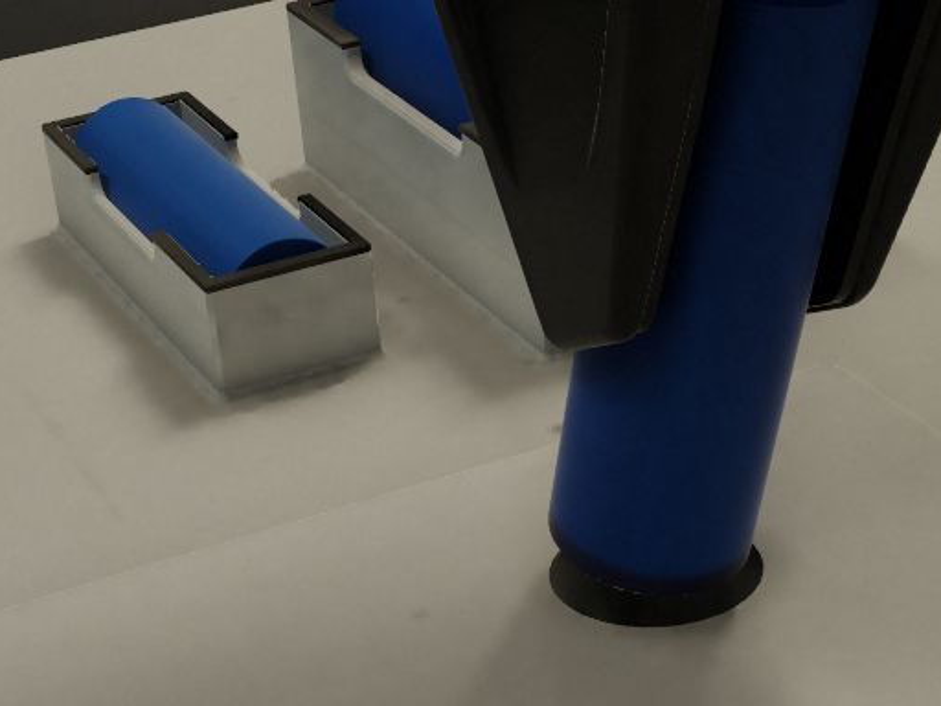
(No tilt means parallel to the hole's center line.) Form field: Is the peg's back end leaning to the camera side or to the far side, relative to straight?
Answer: The back end leans 9° to the camera side.
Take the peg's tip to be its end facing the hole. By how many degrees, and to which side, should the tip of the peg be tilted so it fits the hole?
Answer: 11° to the right
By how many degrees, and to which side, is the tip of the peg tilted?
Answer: 11° to the left
